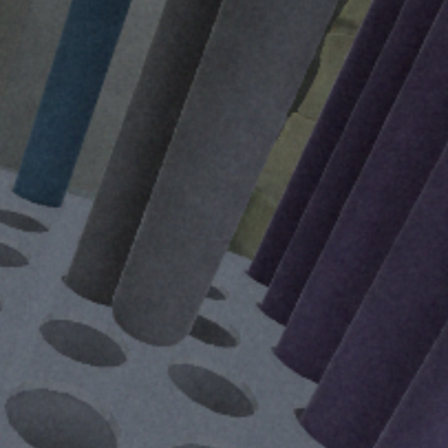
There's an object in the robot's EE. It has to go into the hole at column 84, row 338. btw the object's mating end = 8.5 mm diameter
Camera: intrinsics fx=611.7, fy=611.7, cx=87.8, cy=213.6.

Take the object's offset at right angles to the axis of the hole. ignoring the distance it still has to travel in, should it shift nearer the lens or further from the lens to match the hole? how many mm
nearer the lens, 3.3 mm
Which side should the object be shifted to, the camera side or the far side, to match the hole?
The camera side, 3.3 mm.
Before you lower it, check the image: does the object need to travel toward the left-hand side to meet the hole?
Yes
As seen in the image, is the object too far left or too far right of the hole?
Too far right
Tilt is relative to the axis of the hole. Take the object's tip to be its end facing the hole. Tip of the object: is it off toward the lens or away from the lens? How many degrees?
Away from the lens, 8°
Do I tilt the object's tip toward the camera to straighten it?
Yes.
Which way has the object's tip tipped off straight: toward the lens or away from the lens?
Away from the lens, by 8°.
